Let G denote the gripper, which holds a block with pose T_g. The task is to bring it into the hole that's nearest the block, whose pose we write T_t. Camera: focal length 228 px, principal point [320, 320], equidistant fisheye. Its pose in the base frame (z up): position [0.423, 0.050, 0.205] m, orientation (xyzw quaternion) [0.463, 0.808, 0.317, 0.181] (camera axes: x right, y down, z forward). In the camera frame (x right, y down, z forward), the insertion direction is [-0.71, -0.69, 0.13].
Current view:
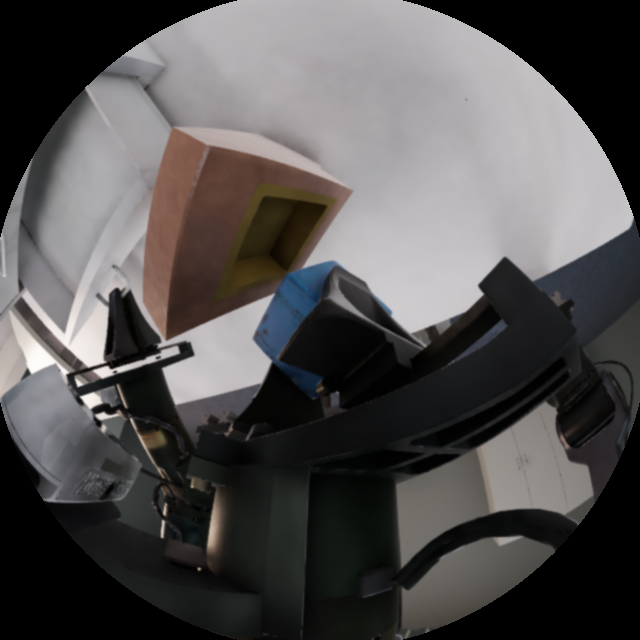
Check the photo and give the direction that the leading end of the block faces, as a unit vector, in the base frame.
[0.02, -0.83, -0.56]

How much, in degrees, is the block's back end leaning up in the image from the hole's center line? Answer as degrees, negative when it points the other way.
1

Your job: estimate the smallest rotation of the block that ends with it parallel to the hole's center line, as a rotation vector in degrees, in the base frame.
[0, 1, -1]

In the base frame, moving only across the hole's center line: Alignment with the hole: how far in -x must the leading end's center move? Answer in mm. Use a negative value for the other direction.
25

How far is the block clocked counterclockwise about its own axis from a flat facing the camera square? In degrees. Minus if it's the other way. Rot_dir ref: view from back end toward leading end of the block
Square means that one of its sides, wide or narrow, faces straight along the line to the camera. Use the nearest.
35

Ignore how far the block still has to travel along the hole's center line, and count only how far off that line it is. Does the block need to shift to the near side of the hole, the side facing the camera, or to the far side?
near

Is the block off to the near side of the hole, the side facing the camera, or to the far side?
far

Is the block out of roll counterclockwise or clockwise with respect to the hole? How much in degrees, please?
0°
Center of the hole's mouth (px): [278, 243]
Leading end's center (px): [293, 296]
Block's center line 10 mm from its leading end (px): [305, 308]
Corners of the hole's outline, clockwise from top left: [263, 195], [328, 205], [286, 272], [223, 292]
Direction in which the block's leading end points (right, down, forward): [-0.72, -0.68, 0.14]

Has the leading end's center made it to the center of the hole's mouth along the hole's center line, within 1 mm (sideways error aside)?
No
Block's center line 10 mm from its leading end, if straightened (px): [305, 308]
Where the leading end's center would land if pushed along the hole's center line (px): [271, 275]
